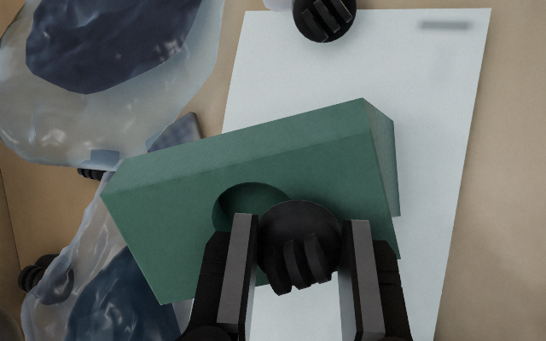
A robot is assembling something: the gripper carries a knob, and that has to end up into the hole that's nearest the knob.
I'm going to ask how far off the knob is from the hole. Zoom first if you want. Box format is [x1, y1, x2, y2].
[160, 41, 460, 341]
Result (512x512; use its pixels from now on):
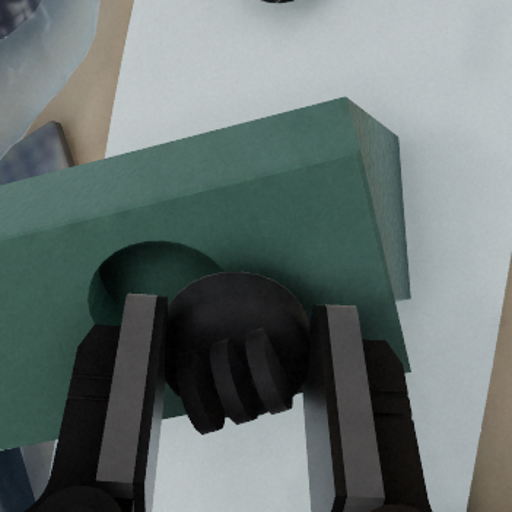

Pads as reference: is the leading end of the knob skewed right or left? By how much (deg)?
0 degrees

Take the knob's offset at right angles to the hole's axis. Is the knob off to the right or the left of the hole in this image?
The right

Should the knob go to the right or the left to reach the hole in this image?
The left

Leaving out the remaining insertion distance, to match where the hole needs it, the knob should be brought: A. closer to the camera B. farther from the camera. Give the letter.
A

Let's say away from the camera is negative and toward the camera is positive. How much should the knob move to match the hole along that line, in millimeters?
+1.5 mm

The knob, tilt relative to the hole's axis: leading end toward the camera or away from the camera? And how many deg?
0 degrees

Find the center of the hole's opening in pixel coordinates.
(161, 304)

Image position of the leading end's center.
(235, 331)

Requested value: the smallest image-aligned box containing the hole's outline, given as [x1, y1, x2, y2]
[88, 241, 235, 362]

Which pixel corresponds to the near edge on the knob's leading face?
(242, 269)

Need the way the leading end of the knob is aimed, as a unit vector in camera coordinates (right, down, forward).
[0.05, -0.50, 0.87]

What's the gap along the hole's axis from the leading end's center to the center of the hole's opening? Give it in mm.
4.1 mm

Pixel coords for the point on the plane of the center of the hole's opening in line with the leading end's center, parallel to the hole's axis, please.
(235, 318)
